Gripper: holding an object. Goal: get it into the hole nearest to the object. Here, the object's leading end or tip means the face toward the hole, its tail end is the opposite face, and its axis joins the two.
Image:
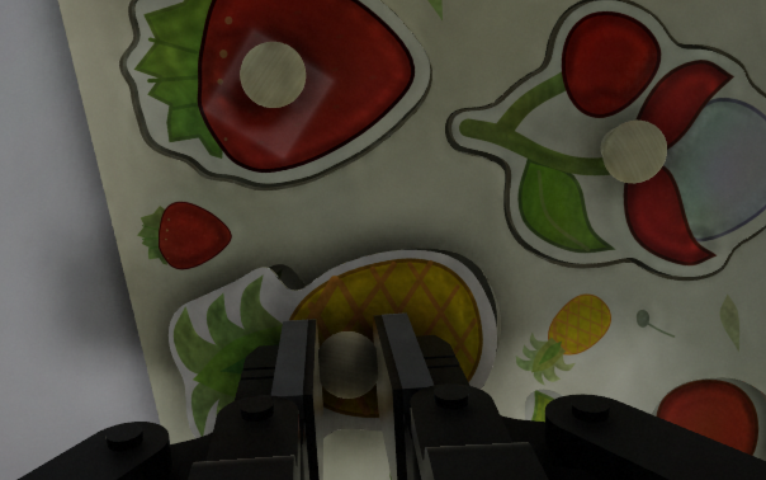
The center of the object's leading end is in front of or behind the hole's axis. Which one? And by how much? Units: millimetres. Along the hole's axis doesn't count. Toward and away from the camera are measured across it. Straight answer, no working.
3.7 mm in front

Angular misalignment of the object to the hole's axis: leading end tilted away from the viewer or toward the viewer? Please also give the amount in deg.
16° away

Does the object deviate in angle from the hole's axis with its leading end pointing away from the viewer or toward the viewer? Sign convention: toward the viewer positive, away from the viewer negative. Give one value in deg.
-16
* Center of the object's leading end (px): [334, 344]
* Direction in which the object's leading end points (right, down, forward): [0.03, 0.09, 1.00]
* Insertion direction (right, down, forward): [-0.02, -0.19, 0.98]
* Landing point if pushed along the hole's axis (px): [332, 329]
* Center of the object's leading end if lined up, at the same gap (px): [349, 359]
